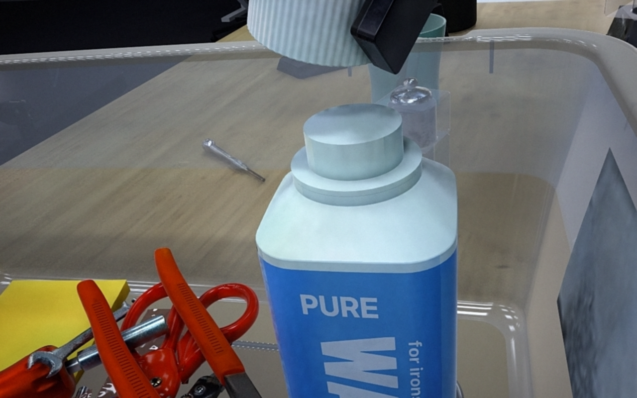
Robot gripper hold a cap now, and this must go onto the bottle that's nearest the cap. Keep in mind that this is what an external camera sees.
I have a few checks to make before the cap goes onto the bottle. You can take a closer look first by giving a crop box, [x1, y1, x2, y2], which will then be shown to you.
[190, 0, 450, 260]
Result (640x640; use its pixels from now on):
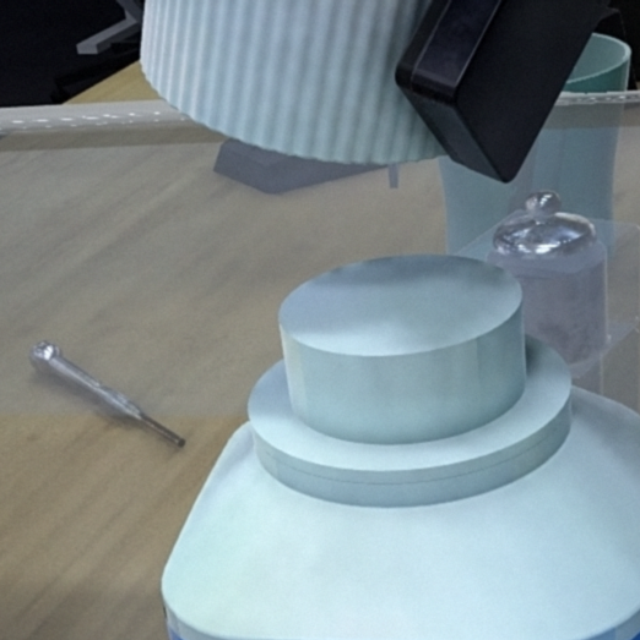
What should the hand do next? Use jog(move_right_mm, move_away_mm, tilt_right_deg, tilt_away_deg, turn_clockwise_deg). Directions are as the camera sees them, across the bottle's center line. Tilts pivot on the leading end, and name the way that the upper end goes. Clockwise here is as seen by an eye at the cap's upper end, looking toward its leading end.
jog(6.5, -12.3, -15, 9, 0)
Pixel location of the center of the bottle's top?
[399, 301]
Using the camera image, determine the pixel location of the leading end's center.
[318, 82]
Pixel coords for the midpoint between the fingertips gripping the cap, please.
[273, 73]
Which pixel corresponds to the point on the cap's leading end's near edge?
[316, 162]
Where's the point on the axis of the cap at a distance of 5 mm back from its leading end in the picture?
[325, 40]
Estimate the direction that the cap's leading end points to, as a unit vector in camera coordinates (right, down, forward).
[-0.15, 0.77, 0.62]
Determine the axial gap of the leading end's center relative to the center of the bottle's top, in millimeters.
22.7 mm
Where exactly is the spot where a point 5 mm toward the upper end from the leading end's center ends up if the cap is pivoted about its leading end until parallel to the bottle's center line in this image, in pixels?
[313, 38]
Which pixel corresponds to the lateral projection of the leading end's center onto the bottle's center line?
[380, 105]
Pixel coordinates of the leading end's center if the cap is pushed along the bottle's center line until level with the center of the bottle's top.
[340, 267]
